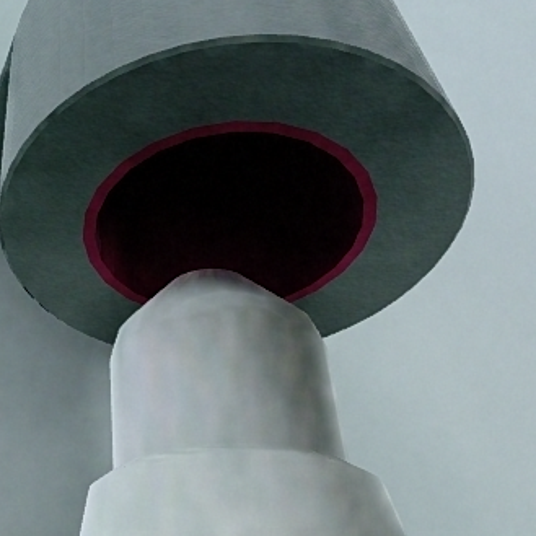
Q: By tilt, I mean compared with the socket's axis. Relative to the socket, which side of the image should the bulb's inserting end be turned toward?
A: Left
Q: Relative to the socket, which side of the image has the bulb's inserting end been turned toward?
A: Right
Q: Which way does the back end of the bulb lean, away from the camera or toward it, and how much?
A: Away from the camera, 11 degrees.
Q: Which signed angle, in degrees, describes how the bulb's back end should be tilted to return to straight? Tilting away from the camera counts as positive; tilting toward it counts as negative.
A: -11°
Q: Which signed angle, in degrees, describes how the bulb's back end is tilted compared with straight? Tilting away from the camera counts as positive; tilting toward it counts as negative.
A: +11°
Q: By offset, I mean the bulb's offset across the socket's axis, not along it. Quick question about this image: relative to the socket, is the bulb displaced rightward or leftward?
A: It's displaced leftward.
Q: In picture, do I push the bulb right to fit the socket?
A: Yes
